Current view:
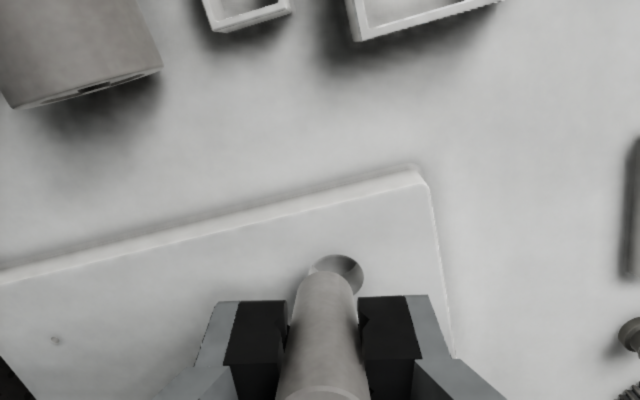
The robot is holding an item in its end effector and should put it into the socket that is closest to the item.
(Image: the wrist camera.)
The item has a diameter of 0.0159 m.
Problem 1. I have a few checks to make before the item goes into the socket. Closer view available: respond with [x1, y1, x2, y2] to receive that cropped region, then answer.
[210, 190, 420, 400]
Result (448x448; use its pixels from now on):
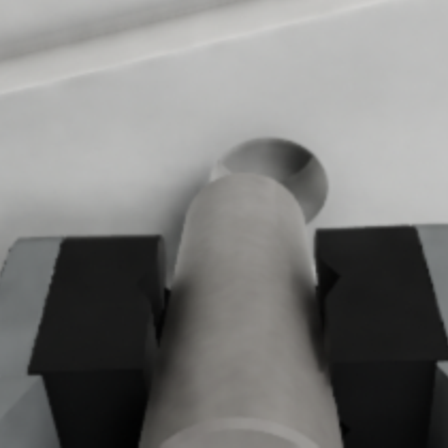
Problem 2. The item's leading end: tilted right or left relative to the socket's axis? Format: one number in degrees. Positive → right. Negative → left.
0
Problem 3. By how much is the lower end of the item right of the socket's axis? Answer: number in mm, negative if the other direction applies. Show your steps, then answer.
Leading end at [244, 229], socket at [268, 189]
Gap along the axis ≈ 8.9 mm
Pushed straight in, it lands at [244, 189]
Its miss has a component of 23.6 px left
Scale that way ≈ 7.01 px/mm
Offset = 23.6 / 7.01 = 3.4 mm
Answer: -3.4
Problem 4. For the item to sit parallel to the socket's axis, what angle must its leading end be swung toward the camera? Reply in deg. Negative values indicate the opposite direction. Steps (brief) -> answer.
If it were straight, the item would be seen about 38° from end-on
It's seen about 24° from end-on
Its tail end leans 38 - 24 = 14° toward the camera, so its leading end points away from the camera
Answer: 14
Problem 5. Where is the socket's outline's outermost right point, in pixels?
[327, 187]
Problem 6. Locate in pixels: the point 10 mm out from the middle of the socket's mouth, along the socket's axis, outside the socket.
[270, 235]
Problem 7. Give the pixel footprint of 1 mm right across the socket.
7.0
